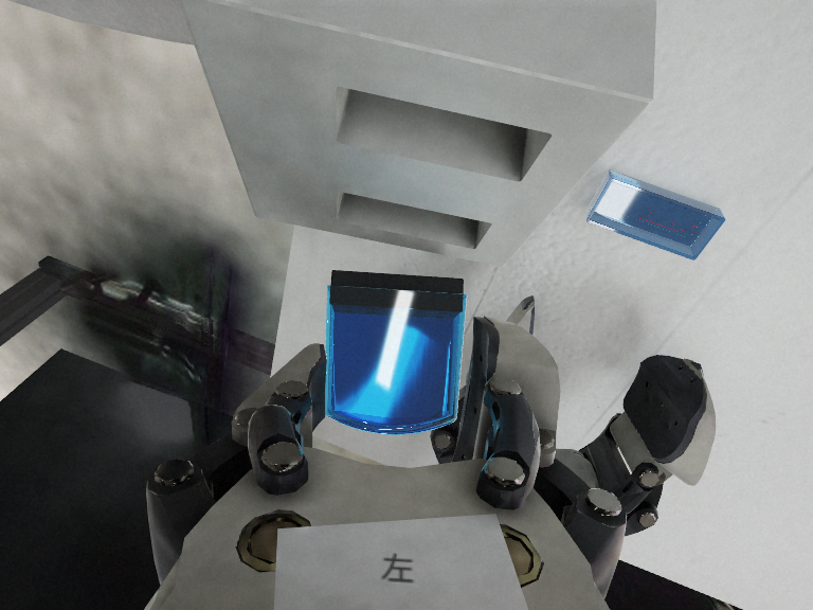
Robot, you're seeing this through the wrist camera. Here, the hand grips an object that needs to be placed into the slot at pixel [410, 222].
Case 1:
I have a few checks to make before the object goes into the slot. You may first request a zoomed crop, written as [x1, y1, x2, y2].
[230, 120, 580, 470]
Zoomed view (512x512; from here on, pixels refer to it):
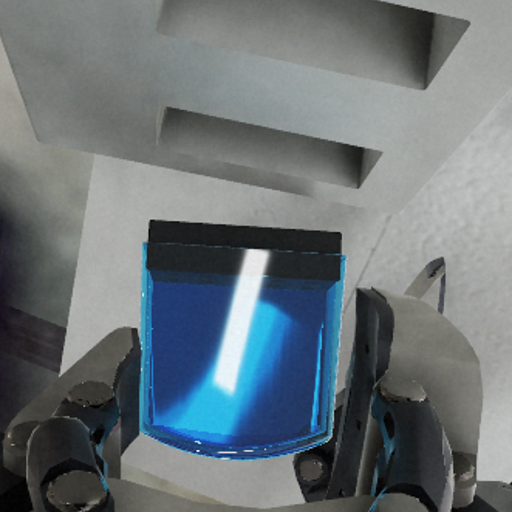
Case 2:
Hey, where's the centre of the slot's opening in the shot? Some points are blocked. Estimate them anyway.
(264, 149)
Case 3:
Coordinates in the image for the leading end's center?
(244, 232)
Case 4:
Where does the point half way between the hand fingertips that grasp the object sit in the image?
(239, 358)
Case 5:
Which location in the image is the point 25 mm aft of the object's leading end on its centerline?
(239, 331)
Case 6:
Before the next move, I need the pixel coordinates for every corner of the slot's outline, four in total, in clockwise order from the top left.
(156, 104), (384, 151), (358, 189), (156, 148)
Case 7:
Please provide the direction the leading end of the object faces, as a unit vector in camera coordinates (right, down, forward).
[0.05, -0.98, 0.19]
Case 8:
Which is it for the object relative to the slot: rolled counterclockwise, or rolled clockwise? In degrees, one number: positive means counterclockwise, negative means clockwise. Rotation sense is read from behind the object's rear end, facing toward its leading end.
2.1
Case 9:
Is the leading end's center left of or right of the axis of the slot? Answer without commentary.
left
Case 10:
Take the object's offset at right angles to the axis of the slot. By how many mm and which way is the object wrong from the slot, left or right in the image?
1 mm left
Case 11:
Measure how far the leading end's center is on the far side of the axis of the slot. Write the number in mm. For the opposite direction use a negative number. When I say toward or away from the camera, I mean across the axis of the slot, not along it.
21
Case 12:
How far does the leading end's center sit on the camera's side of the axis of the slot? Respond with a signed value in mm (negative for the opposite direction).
-21
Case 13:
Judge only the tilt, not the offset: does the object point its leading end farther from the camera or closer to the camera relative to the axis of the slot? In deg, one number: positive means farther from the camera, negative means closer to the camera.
-5.0
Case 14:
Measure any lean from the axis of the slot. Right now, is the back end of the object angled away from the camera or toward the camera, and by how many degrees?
Away from the camera, 5.0 degrees
